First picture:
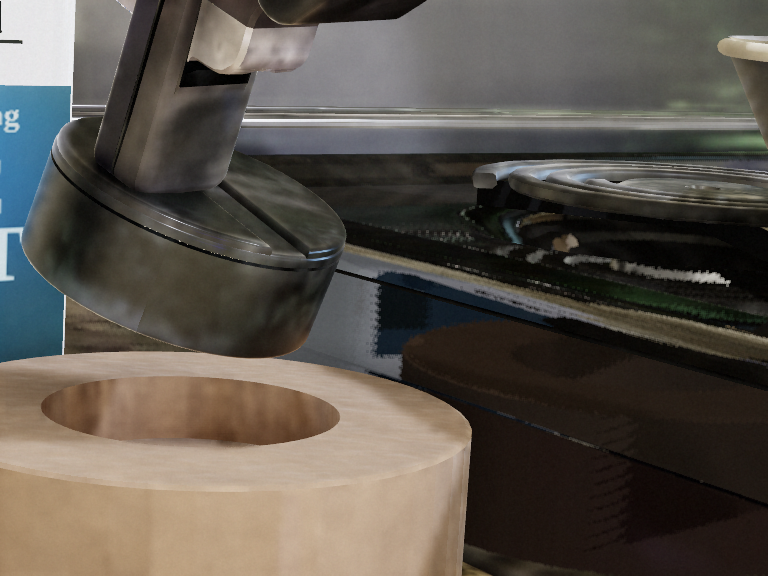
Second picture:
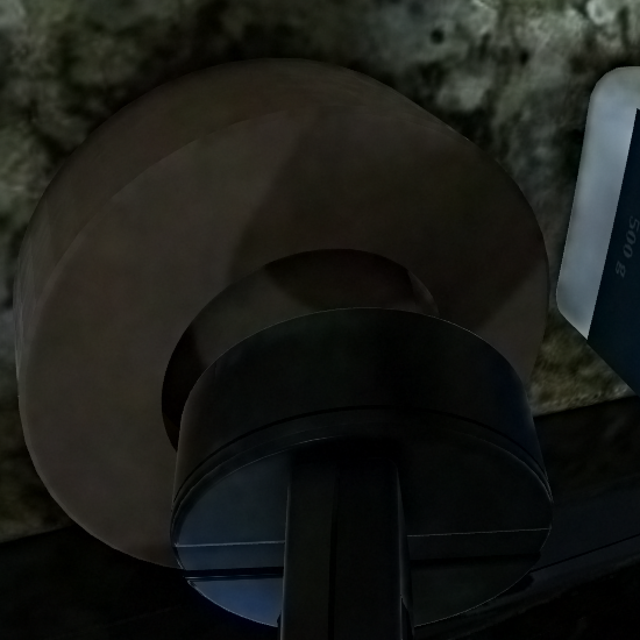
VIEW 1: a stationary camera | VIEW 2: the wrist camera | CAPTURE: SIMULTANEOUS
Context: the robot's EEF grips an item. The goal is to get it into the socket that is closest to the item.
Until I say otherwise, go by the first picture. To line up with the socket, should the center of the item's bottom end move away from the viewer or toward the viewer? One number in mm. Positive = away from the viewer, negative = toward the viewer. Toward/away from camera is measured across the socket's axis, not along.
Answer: 4.7

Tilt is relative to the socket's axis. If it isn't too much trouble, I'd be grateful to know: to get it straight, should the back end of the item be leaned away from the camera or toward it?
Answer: Away

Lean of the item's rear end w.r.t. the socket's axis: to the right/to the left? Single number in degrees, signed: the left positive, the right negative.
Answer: -17

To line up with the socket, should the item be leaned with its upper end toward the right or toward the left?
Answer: Its upper end should be leaned toward the left.
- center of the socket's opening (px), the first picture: [192, 409]
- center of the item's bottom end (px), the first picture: [166, 285]
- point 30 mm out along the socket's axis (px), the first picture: [199, 252]
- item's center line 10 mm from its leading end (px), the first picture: [184, 237]
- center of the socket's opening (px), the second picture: [309, 383]
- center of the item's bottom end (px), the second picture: [355, 437]
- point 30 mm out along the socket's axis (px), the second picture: [372, 493]
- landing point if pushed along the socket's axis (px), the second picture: [305, 352]
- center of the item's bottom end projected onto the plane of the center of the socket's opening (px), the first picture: [160, 414]

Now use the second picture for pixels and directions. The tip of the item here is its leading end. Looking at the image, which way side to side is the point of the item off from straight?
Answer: Right
